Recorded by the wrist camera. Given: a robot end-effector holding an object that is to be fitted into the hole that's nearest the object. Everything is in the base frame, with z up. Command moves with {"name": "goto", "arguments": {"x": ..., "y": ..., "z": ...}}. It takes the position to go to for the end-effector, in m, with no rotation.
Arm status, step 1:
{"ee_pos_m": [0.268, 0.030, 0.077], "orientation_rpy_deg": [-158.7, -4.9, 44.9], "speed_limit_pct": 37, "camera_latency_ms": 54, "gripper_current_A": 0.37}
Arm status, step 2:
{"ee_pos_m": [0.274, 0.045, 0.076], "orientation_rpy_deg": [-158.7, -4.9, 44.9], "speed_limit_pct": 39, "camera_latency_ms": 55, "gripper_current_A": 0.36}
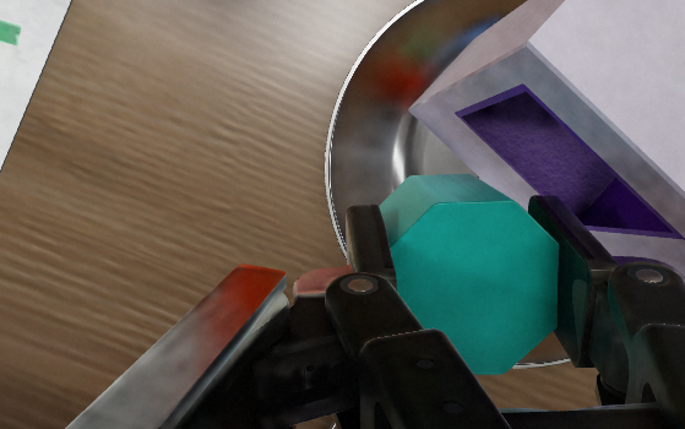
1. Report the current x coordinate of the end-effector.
0.274
